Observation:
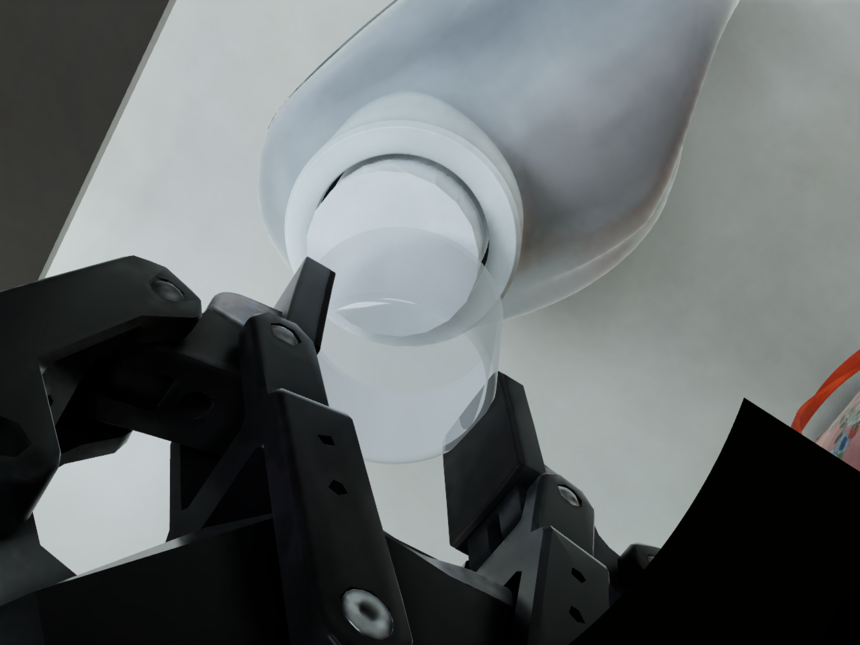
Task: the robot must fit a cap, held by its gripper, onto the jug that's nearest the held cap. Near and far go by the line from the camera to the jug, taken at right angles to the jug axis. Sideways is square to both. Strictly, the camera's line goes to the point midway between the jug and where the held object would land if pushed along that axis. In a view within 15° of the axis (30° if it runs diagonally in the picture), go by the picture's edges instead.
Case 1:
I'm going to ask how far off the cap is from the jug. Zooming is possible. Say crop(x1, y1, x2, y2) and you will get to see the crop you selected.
crop(140, 110, 530, 500)
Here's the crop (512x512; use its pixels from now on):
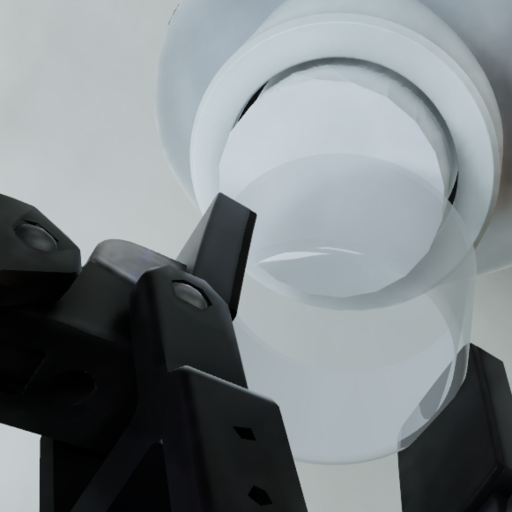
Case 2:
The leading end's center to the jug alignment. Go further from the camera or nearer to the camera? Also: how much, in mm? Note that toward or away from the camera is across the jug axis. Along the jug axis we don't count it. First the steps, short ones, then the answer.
Leading end at [344, 269], jug at [329, 193]
Gap along the axis ≈ 5.8 mm
Pushed straight on, it lands at [350, 257]
Its miss has a component of 46.8 px further from the camera
Scale that way ≈ 5.22 px/mm
Offset = 46.8 / 5.22 = 9.0 mm
Final answer: Nearer, 9.0 mm
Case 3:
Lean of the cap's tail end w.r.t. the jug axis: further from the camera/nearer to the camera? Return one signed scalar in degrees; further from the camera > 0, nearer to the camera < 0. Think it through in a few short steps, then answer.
Leading end at [344, 269]
20 mm back along its center line: [329, 338]
If it were straight, that would be at [320, 319]
The difference has a component of 13.8 px further from the camera
At about 5.58 px/mm, that's 13.8 / 5.58 = 2.5 mm
Its tail end leans asin(2.5 / 20) = 7° that way, so its leading end points nearer to the camera
Final answer: 7
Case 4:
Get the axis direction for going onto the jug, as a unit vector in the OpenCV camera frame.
[0.16, -0.40, 0.90]
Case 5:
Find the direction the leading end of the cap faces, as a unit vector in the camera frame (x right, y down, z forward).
[0.09, -0.55, 0.83]
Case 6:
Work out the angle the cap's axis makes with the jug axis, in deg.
11 deg
